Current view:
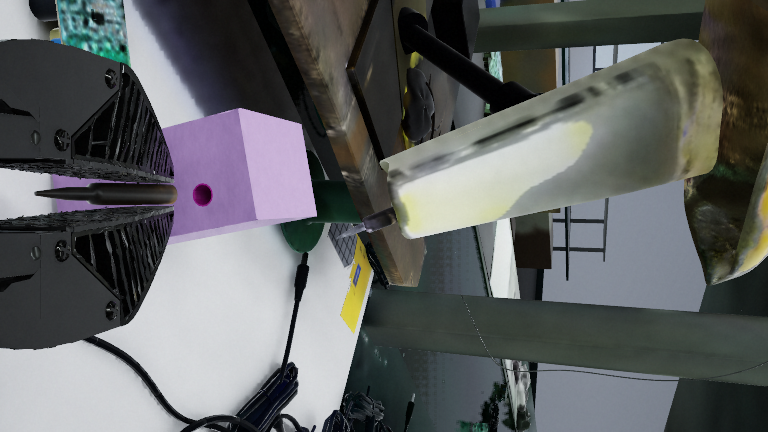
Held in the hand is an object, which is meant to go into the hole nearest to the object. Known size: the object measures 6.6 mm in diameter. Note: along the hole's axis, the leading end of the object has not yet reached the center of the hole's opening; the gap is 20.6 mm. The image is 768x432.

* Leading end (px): [171, 194]

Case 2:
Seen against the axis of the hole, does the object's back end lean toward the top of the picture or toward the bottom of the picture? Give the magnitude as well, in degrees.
0°
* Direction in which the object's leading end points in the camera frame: [0.52, -0.02, 0.85]
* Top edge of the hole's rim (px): [202, 184]

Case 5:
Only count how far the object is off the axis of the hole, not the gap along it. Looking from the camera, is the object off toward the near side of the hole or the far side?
Near side

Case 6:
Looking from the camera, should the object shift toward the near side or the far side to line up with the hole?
Far side

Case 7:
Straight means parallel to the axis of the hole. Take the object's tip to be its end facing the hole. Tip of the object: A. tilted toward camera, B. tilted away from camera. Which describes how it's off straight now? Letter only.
A

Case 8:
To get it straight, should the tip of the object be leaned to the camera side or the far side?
Lean it 13° to the far side.
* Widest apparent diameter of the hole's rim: 20 px
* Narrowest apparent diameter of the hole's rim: 17 px
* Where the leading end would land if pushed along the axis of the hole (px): [207, 194]
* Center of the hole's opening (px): [202, 194]
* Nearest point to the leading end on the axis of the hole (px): [166, 194]
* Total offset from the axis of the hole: 2.0 mm
